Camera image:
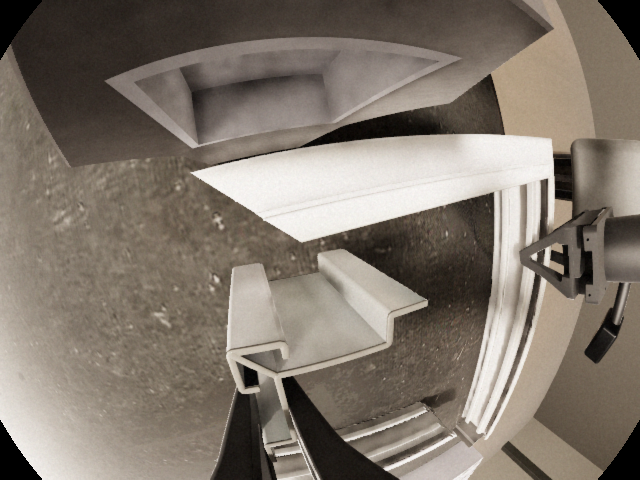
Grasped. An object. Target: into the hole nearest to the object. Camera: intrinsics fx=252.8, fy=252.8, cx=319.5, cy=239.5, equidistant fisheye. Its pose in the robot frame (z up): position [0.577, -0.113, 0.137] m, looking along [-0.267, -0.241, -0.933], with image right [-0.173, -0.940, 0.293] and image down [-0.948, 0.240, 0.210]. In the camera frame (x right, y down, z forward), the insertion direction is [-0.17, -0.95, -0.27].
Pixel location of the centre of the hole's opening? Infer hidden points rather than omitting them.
(278, 106)
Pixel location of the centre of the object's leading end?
(305, 281)
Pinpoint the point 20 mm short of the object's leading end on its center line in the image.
(311, 334)
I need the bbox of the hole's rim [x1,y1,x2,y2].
[133, 61, 439, 144]
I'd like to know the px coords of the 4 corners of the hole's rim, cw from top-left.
(133, 82), (439, 61), (331, 121), (198, 144)
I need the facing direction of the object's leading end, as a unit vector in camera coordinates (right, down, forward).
[-0.09, -0.97, -0.23]
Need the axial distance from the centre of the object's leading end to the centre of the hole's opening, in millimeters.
51.1 mm
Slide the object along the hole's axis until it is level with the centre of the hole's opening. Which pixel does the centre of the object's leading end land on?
(272, 114)
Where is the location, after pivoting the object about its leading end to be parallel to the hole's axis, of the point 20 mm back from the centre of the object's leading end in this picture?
(316, 332)
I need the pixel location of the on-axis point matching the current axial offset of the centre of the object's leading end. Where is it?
(314, 290)
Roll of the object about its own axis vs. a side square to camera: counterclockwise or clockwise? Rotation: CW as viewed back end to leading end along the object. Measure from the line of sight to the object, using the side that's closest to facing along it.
Clockwise
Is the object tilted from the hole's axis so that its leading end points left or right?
Right
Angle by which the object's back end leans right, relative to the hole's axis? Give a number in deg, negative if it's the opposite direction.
-5
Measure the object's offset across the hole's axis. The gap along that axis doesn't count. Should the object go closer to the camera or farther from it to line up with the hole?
Closer
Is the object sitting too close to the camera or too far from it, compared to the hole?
Too far
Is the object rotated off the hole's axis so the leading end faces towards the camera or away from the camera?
Away
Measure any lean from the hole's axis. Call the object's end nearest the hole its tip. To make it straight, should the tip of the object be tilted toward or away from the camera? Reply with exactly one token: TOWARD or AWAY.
TOWARD
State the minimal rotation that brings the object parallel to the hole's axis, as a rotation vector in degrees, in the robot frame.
[0, -1, 5]
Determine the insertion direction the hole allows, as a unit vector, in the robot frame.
[1.00, 0.00, 0.00]
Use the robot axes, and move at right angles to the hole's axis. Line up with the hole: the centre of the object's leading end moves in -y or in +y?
-y
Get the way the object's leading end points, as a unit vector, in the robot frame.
[1.00, -0.09, -0.01]
